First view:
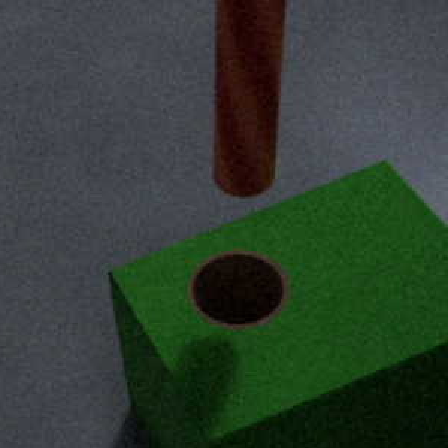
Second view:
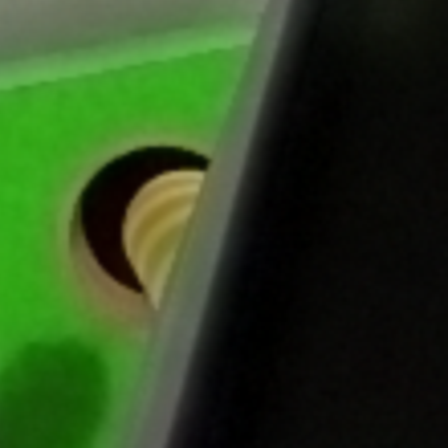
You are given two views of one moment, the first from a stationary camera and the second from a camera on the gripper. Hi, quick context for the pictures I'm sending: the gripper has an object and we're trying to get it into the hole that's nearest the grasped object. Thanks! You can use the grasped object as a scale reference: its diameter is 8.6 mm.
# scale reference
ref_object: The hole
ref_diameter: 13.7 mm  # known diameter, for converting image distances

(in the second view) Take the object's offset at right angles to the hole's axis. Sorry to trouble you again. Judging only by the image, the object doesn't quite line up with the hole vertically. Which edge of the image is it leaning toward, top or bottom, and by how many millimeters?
Top, 3 mm
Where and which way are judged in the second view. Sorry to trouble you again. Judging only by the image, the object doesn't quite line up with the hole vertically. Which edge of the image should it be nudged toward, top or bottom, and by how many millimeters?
Bottom, 3 mm
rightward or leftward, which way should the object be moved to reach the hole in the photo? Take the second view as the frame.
leftward
